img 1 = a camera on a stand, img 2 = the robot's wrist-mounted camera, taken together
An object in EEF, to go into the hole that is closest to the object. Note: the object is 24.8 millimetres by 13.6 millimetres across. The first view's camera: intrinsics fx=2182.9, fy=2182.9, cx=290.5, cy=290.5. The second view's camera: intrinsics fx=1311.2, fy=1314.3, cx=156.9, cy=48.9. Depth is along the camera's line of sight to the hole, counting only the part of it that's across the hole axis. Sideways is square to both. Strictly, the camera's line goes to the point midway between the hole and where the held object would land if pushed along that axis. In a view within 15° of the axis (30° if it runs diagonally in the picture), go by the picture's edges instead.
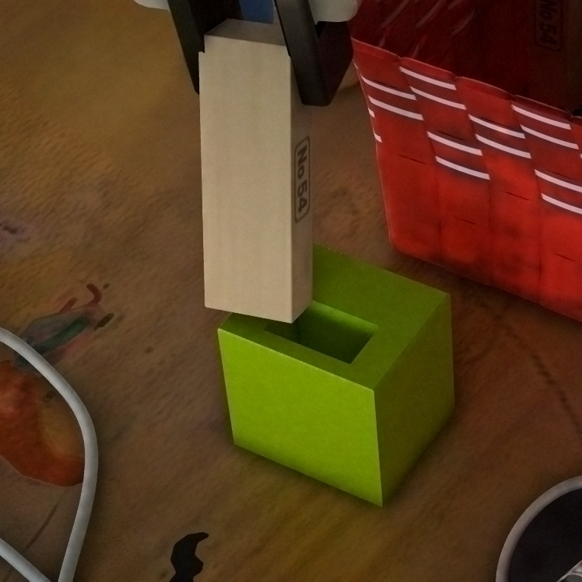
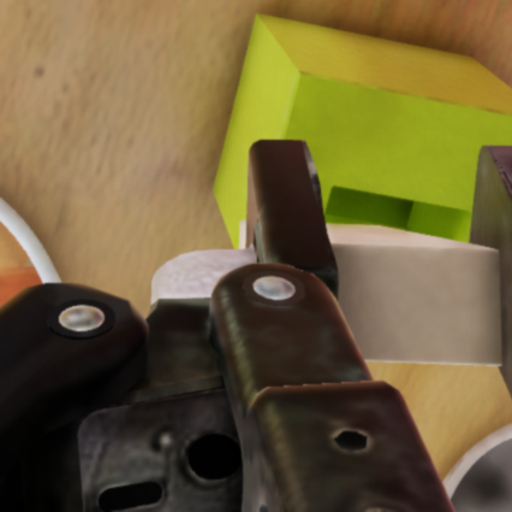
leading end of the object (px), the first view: [258, 305]
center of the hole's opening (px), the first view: [321, 328]
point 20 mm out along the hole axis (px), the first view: [316, 273]
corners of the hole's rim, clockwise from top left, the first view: [294, 292], [380, 326], [350, 364], [263, 329]
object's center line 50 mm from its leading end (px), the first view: [256, 124]
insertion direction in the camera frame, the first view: [0.08, 0.71, 0.70]
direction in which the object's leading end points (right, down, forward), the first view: [0.01, 0.90, 0.43]
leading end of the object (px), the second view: [308, 261]
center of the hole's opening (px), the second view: [391, 237]
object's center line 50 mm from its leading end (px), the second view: [364, 286]
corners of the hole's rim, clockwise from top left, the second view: [332, 185], [471, 211], [449, 288], [311, 263]
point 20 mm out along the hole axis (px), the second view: [422, 284]
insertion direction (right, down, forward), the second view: [-0.09, -0.24, 0.97]
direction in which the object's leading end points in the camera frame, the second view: [-0.04, 0.09, 0.99]
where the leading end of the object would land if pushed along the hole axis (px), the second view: [302, 248]
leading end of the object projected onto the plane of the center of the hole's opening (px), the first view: [260, 320]

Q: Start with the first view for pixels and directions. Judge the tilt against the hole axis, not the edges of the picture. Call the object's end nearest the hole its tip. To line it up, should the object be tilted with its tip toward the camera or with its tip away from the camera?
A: Tilt it 19° with its tip away from the camera.

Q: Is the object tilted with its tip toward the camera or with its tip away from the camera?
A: It's tilted 19° with its tip toward the camera.

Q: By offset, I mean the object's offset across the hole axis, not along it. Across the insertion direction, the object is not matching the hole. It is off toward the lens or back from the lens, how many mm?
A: Back from the lens, 5.1 mm.

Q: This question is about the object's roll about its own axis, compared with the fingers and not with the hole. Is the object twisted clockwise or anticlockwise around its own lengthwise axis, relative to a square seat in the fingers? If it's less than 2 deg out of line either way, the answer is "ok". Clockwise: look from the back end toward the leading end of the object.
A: ok

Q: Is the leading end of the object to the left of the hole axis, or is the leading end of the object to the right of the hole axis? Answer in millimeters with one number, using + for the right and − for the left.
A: -15.5

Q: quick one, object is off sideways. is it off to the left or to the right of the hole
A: to the left

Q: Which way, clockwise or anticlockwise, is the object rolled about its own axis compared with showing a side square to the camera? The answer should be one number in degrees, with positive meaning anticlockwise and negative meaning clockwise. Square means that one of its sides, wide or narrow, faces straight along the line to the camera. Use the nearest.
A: -25

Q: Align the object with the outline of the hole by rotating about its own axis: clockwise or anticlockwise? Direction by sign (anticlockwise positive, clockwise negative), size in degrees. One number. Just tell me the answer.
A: -9

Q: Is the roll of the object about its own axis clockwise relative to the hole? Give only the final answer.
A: no
